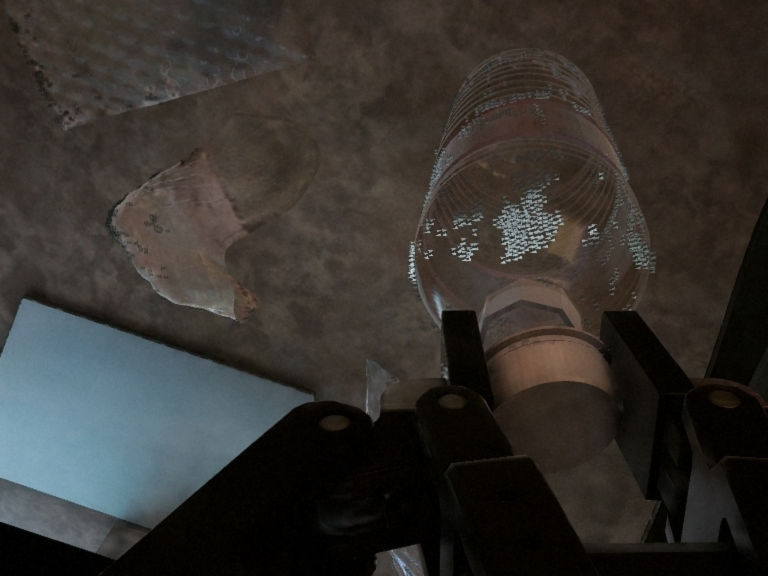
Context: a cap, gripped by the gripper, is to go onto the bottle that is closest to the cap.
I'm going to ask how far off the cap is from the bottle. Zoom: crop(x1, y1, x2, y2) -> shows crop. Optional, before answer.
crop(360, 200, 650, 490)
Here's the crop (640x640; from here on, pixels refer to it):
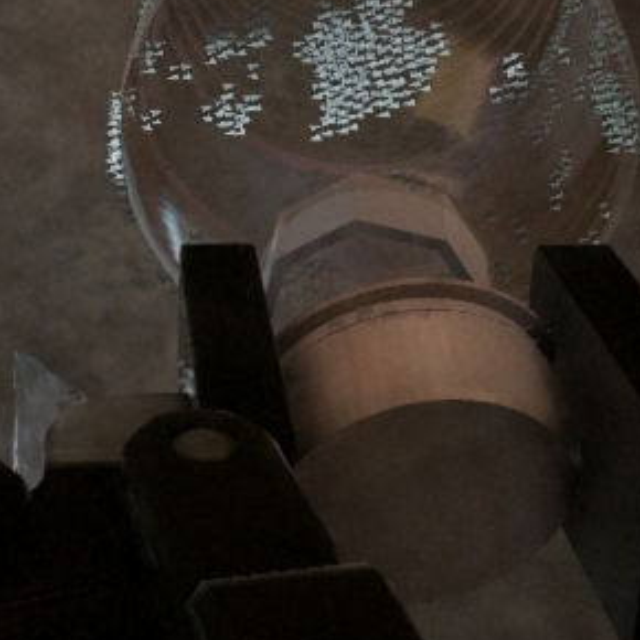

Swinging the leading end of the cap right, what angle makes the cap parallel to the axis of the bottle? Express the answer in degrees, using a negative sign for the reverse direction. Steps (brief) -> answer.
Leading end at x=397, y=396
10 mm back along its center line: x=420, y=475
If it were straight, that would be at x=398, y=459
The difference has a component of 22.0 px right
At about 11.5 px/mm, that's 22.0 / 11.5 = 1.9 mm
Its tail end leans asin(1.9 / 10) = 11° that way, so its leading end points left
So: 11

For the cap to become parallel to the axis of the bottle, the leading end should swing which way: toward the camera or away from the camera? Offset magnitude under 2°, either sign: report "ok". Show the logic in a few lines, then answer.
Leading end at x=397, y=396
10 mm back along its center line: x=420, y=475
If it were straight, that would be at x=398, y=459
The difference has a component of 19.1 px away from the camera
At about 9.27 px/mm, that's 19.1 / 9.27 = 2.1 mm
Its tail end leans asin(2.1 / 10) = 12° that way, so its leading end points toward the camera
So: Away

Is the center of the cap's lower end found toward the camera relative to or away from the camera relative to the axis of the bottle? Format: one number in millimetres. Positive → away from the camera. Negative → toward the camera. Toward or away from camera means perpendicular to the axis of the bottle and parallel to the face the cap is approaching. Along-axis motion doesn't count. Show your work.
Leading end at x=397, y=396, bottle at x=370, y=323
Gap along the axis ≈ 21.3 mm
Pushed straight on, it lands at x=393, y=282
Its miss has a component of 40.4 px toward the camera
Scale that way ≈ 8.25 px/mm
Offset = 40.4 / 8.25 = 4.9 mm
So: -4.9

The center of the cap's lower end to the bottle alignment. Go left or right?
Left

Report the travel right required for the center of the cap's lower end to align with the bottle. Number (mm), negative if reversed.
-2.4

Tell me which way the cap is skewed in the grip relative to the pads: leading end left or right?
Left

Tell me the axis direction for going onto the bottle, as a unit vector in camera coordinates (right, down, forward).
[0.15, -0.45, 0.88]

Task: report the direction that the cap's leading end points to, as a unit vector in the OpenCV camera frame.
[-0.06, -0.62, 0.79]

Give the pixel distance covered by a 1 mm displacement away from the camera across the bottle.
8.1

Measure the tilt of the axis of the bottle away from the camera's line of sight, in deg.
31°
